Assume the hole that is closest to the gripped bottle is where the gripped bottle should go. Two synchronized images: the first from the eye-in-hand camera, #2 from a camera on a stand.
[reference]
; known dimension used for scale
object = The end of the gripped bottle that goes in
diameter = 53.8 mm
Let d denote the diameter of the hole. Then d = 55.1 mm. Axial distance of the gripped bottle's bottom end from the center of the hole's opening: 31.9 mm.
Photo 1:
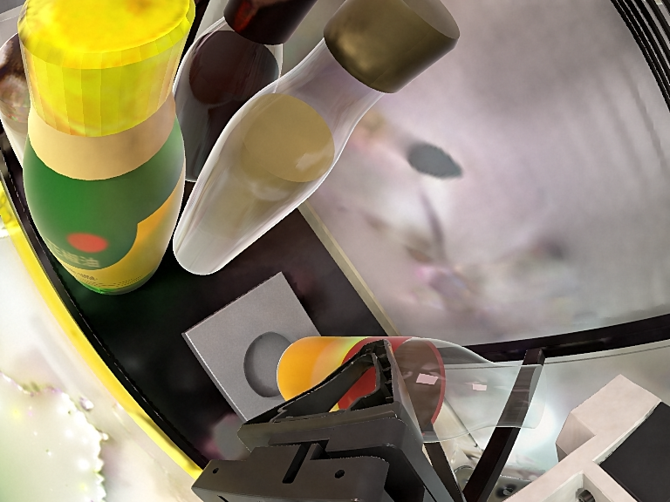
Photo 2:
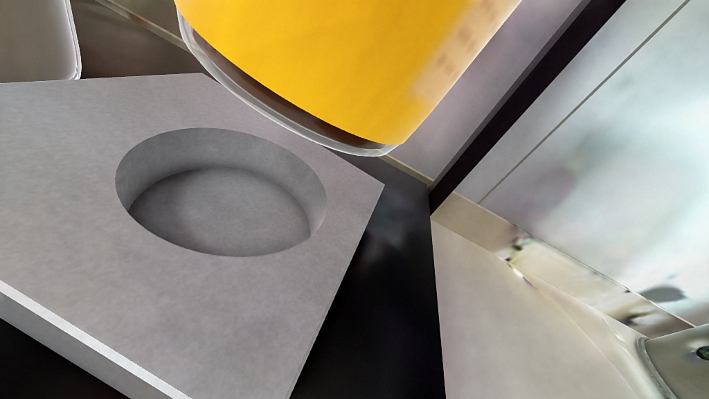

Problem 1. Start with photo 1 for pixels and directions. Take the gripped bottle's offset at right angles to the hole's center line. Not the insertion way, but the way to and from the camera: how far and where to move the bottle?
9 mm closer to the camera
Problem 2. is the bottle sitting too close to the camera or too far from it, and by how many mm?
too far from the camera, 9 mm
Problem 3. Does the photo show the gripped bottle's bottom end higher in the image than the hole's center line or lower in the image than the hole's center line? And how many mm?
3 mm lower
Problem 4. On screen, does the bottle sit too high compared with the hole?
No
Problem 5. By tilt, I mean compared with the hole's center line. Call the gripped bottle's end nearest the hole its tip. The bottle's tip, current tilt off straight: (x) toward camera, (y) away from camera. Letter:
x
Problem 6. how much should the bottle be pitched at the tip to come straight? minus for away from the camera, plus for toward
-7°
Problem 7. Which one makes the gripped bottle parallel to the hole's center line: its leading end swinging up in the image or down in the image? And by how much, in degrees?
2 degrees down
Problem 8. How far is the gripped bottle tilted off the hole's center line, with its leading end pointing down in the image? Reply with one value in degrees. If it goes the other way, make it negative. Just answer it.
-2
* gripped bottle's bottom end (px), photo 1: (306, 373)
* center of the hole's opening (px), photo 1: (277, 365)
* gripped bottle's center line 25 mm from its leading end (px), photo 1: (328, 377)
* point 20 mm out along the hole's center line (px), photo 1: (288, 366)
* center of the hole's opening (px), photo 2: (242, 179)
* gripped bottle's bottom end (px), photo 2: (305, 91)
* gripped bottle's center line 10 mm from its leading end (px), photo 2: (324, 50)
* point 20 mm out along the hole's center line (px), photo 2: (255, 120)
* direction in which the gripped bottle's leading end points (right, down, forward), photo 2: [-0.53, 0.67, 0.51]
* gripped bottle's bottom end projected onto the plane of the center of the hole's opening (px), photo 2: (274, 187)
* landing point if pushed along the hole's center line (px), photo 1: (287, 371)
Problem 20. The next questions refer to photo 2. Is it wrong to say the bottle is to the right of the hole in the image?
No
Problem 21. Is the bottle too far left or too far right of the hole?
right
